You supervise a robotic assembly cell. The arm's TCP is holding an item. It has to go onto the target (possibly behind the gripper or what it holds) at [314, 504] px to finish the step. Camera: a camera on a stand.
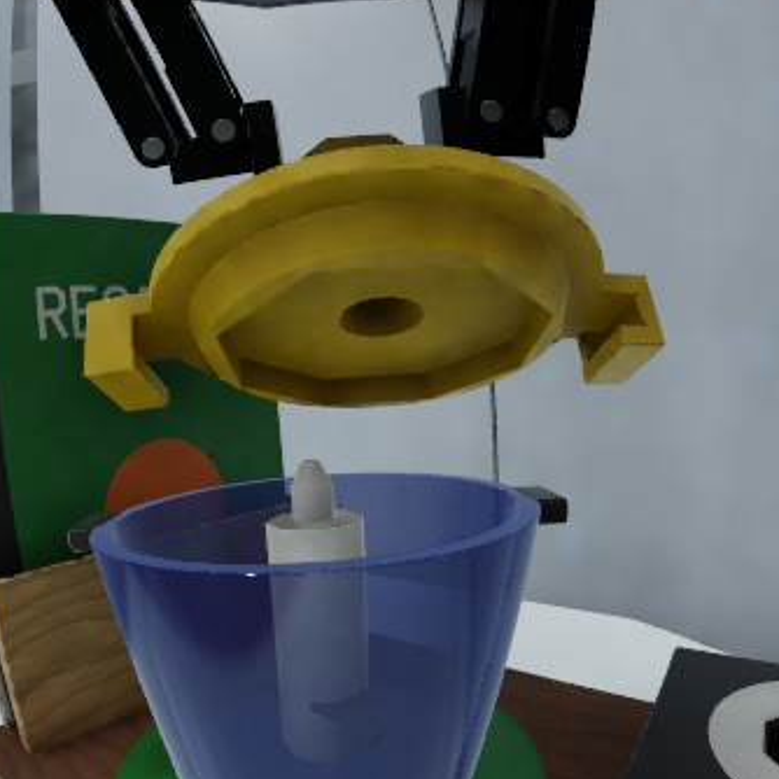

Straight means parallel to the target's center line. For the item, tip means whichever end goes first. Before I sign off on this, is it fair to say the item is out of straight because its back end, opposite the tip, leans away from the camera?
Yes
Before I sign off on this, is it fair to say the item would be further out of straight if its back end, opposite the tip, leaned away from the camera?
Yes
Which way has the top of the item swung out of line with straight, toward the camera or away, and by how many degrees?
Away from the camera, 21°
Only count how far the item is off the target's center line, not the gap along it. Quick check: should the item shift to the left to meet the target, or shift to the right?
It should shift to the left.
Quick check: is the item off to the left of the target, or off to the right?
It's off to the right.
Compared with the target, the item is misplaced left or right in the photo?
Right
